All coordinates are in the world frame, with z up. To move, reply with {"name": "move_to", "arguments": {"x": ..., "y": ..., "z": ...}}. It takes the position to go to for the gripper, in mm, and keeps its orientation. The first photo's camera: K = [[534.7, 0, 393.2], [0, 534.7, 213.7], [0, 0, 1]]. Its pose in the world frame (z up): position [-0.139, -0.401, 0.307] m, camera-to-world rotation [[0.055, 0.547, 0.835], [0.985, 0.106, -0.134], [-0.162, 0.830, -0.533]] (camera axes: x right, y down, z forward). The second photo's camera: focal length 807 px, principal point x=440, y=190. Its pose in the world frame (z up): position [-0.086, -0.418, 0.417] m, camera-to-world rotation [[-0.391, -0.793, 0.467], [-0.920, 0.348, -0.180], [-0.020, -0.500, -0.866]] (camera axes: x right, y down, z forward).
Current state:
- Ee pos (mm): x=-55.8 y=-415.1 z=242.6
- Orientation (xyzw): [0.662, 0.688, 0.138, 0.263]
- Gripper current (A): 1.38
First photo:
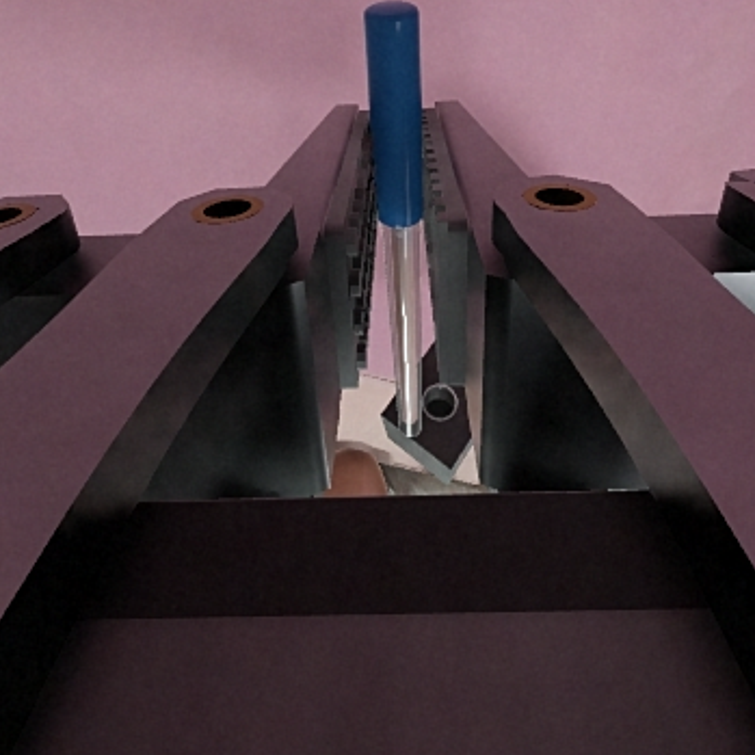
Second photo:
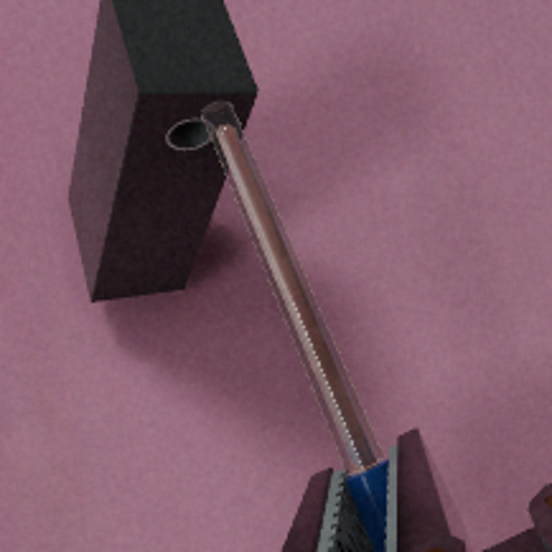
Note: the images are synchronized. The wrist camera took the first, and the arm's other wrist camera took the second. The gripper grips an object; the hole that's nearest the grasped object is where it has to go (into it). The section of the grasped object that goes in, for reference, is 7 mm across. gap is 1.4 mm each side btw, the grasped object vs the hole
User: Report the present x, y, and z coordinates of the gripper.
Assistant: x=-55.8 y=-415.1 z=242.6
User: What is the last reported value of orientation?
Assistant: [0.662, 0.688, 0.138, 0.263]
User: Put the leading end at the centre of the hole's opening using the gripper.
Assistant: {"name": "move_to", "arguments": {"x": -53.5, "y": -407.4, "z": 233.1}}
